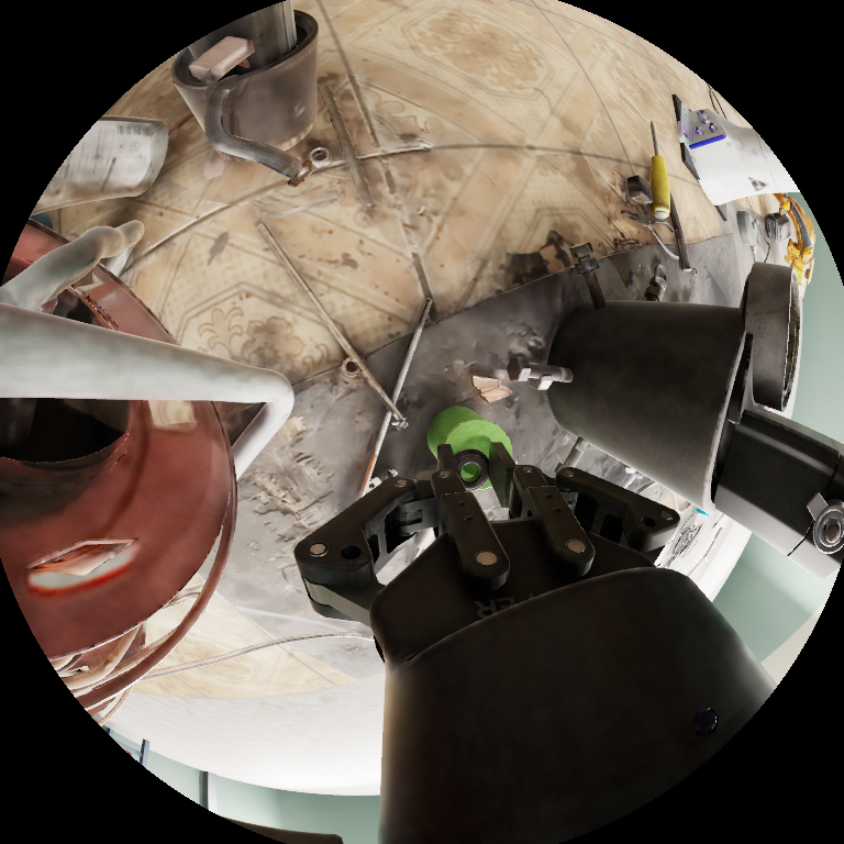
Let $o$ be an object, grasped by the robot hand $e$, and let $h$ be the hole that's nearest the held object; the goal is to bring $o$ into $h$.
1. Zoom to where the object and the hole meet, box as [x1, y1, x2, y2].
[420, 430, 540, 550]
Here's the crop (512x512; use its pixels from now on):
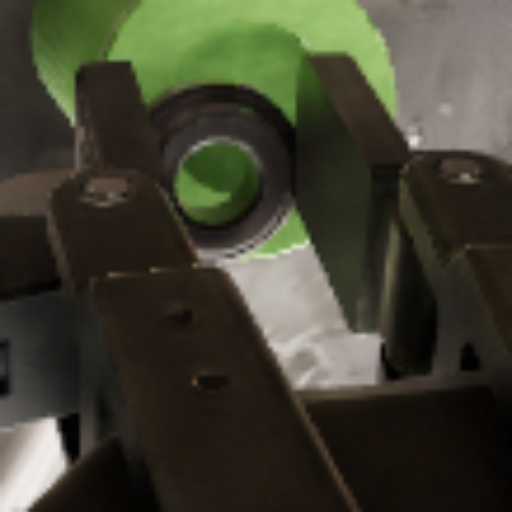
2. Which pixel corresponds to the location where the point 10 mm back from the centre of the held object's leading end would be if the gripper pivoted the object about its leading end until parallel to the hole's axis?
[215, 179]
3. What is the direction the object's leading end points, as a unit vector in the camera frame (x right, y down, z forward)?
[-0.02, -0.07, 1.00]
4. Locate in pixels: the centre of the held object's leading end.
[205, 166]
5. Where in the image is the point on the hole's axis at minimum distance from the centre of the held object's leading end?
[263, 120]
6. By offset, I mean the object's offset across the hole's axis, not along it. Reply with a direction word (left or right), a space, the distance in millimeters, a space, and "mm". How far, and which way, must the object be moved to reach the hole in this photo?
right 8.0 mm
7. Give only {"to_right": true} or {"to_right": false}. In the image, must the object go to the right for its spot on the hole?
{"to_right": true}
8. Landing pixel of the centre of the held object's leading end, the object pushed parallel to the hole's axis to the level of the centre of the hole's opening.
[194, 152]
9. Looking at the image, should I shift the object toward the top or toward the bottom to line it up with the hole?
Shift it toward the top of the image.
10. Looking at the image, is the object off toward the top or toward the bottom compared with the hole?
It's off toward the bottom of the image.
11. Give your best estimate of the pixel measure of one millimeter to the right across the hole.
6.6
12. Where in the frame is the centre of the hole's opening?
[248, 109]
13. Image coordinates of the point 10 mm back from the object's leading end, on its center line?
[218, 184]
